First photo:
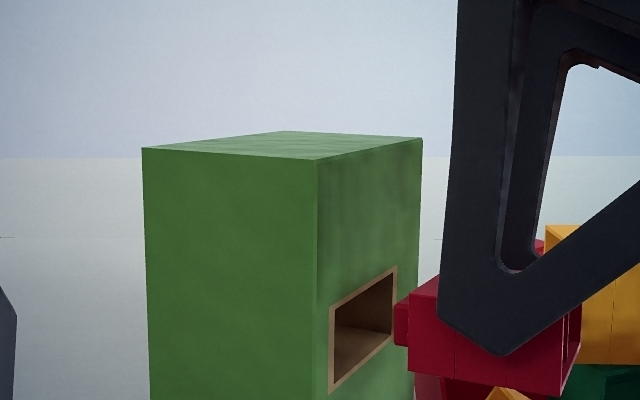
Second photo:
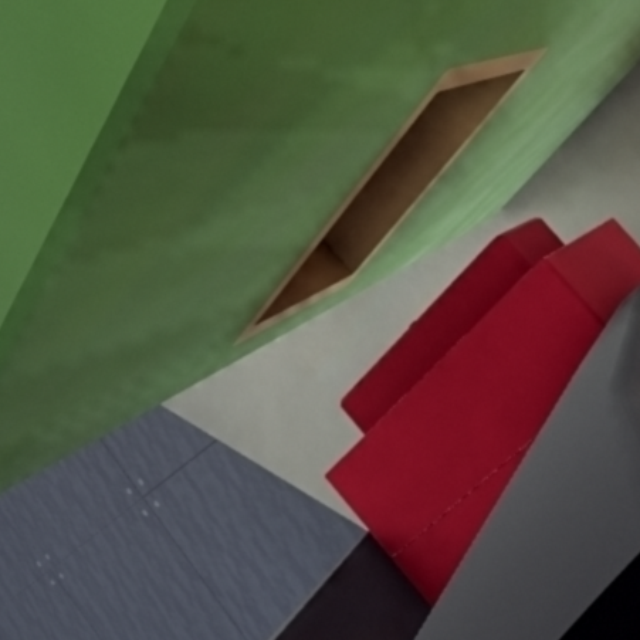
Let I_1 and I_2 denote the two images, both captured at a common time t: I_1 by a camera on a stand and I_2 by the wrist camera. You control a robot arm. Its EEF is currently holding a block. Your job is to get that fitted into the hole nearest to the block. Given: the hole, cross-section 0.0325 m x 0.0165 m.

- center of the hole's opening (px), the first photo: (365, 323)
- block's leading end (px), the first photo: (413, 310)
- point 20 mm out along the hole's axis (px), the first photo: (450, 339)
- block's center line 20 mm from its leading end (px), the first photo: (505, 322)
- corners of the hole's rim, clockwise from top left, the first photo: (334, 309), (393, 271), (391, 335), (333, 384)
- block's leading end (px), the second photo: (434, 311)
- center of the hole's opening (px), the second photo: (387, 200)
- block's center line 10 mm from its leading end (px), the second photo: (507, 395)
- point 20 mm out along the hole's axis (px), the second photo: (526, 355)
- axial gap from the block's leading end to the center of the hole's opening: 11 mm
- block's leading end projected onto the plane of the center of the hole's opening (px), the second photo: (351, 218)
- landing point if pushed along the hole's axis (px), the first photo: (365, 301)
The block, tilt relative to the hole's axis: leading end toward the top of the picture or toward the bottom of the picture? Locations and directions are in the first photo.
down
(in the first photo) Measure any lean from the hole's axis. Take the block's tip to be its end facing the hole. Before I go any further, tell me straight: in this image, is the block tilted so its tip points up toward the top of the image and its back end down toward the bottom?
No
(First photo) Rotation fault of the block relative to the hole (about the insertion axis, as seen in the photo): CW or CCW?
CW
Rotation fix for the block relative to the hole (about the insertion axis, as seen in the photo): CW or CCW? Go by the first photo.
CCW
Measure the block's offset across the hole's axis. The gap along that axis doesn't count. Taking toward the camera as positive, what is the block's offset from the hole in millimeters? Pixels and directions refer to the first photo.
2 mm
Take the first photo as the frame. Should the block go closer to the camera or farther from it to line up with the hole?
Farther
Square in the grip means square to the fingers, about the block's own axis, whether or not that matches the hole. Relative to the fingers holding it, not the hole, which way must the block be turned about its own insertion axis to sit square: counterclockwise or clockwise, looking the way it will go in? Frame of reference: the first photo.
Clockwise
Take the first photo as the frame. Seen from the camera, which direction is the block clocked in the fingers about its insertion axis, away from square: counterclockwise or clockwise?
counterclockwise
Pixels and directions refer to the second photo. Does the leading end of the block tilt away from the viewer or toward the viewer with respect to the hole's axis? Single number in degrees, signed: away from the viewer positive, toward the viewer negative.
2
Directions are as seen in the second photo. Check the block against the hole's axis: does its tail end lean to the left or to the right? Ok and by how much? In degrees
1° left
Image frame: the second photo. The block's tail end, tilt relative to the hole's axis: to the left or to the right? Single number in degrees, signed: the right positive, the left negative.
-1
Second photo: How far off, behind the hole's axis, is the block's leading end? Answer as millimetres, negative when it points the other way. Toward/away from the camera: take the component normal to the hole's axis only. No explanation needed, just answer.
-4
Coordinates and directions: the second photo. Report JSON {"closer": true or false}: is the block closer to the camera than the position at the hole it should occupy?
{"closer": true}
